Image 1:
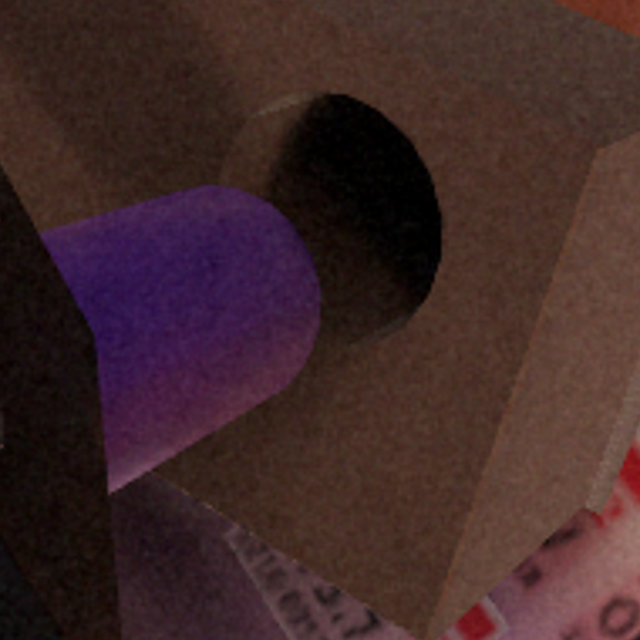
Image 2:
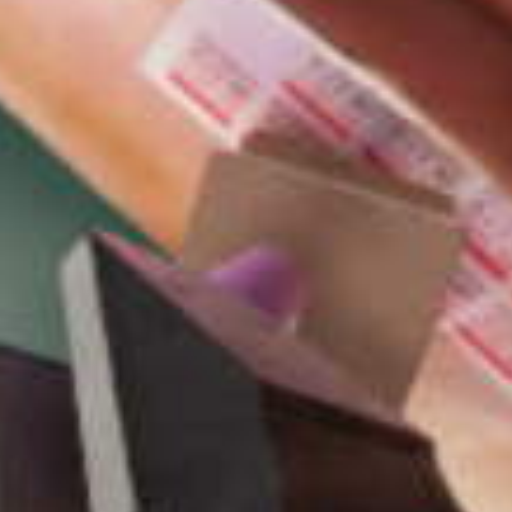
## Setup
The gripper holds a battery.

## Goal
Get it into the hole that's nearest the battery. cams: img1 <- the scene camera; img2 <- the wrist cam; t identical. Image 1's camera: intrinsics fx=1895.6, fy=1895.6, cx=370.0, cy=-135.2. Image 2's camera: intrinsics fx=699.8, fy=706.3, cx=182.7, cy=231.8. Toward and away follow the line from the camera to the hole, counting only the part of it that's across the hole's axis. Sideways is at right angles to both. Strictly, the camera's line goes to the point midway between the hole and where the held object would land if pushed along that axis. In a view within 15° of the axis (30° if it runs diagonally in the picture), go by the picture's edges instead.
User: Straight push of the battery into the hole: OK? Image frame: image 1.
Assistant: Not yet. Tilt the battery's back end 10° away from the camera, pivoting on its leading end. Move the battery 2.2 mm up in the image and 6.5 mm towards the camera. Then slide it straight in.
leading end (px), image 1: (222, 295)
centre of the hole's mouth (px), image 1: (325, 220)
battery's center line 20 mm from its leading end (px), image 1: (109, 344)
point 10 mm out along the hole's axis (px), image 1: (263, 246)
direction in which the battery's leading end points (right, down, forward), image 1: [0.33, 0.04, 0.94]
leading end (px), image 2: (269, 284)
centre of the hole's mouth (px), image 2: (254, 298)
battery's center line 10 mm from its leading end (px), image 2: (256, 296)
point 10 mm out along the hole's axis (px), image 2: (247, 307)
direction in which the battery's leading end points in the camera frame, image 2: [0.39, -0.19, 0.90]
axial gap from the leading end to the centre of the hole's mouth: 8.7 mm
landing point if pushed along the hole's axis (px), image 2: (274, 277)
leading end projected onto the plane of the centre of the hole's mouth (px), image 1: (277, 270)
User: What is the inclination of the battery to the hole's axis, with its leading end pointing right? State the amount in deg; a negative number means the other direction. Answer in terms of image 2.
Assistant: 9
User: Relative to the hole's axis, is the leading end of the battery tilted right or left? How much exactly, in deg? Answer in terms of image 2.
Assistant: right, 9°
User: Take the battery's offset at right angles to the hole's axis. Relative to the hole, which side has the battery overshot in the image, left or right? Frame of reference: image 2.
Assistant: Right
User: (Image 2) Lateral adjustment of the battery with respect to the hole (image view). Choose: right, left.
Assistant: Left
